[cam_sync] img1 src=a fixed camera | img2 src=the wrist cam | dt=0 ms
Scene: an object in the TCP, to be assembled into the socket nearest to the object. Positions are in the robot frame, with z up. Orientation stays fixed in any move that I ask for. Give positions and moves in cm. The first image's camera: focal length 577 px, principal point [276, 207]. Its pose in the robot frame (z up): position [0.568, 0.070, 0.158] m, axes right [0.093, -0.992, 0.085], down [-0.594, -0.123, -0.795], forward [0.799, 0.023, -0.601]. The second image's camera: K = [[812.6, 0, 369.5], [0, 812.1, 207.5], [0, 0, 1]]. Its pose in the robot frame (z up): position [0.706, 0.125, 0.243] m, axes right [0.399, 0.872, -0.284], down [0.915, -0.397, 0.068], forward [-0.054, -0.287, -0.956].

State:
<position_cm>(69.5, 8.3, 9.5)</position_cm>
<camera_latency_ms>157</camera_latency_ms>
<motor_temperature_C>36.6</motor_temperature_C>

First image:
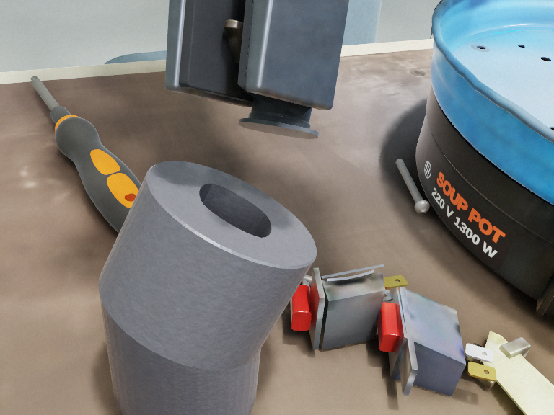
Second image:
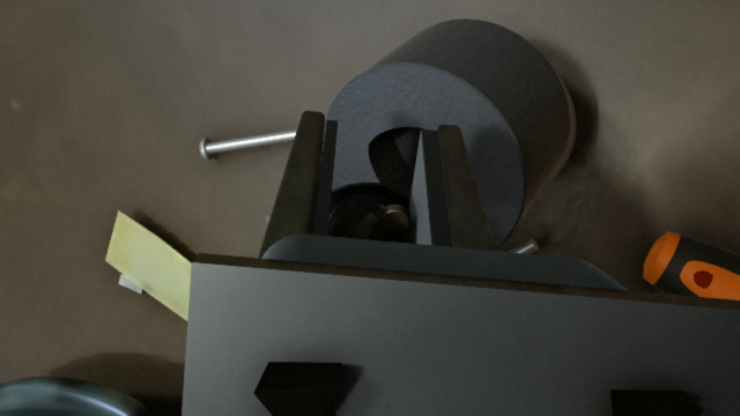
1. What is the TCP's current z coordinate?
9.5
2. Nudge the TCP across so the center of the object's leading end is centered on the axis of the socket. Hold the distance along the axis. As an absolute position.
(69.5, 8.3, 9.5)
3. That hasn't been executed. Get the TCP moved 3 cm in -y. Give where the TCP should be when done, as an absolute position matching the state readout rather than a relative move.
(69.5, 5.3, 9.5)
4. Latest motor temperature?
36.6 C
